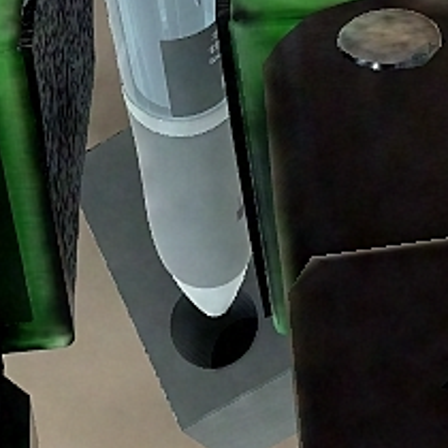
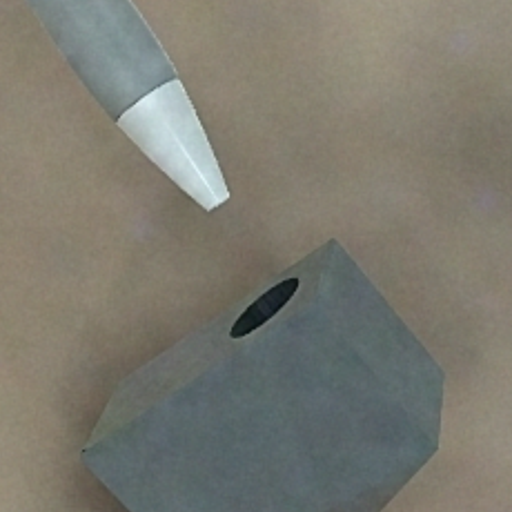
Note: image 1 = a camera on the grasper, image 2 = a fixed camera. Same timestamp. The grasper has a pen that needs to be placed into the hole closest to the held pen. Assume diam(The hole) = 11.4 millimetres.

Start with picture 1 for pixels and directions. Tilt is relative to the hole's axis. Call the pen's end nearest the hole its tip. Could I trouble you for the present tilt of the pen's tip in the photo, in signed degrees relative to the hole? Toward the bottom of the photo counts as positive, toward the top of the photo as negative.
+6°

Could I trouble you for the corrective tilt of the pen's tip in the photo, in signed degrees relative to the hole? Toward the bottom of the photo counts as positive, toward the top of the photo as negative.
-6°

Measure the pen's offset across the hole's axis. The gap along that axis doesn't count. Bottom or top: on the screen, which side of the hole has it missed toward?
bottom

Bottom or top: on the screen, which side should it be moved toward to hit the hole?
top
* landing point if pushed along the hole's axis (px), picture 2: (286, 284)

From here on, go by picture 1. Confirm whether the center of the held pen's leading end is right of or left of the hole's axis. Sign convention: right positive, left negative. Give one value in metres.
0.004

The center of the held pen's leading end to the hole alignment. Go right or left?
left
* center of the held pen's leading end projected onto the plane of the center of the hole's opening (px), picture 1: (245, 333)
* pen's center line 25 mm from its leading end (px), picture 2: (103, 39)
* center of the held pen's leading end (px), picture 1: (214, 303)
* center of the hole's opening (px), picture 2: (264, 307)
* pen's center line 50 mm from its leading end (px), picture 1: (182, 86)
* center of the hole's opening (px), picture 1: (213, 323)
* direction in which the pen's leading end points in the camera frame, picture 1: [0.11, 0.54, 0.84]
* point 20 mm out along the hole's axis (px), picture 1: (164, 277)
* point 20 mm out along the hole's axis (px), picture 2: (162, 188)
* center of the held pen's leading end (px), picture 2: (219, 204)

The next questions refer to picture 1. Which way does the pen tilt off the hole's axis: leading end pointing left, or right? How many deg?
left, 13°
